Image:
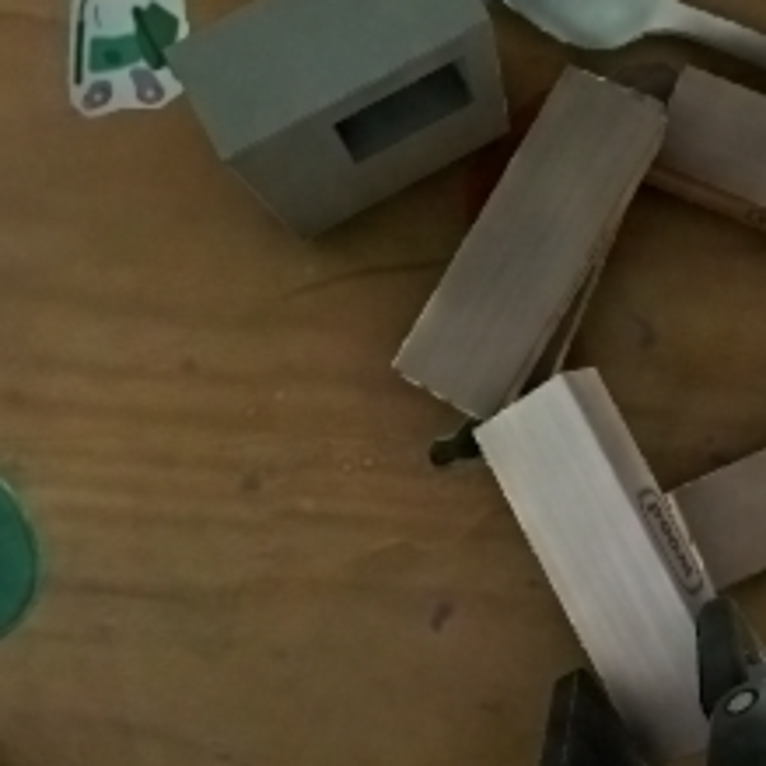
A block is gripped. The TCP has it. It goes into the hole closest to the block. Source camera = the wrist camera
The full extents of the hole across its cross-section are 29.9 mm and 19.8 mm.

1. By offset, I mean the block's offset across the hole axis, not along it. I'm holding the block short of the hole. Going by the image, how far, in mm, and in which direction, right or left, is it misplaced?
5.7 mm, left
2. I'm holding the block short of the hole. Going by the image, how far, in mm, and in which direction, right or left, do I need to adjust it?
5.7 mm, right
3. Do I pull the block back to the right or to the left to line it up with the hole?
right
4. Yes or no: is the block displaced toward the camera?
Yes
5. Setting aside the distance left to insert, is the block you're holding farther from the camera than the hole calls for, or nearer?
Nearer
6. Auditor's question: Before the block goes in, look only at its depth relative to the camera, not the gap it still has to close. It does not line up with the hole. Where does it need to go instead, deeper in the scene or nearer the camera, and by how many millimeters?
Deeper in the scene, 3.1 mm
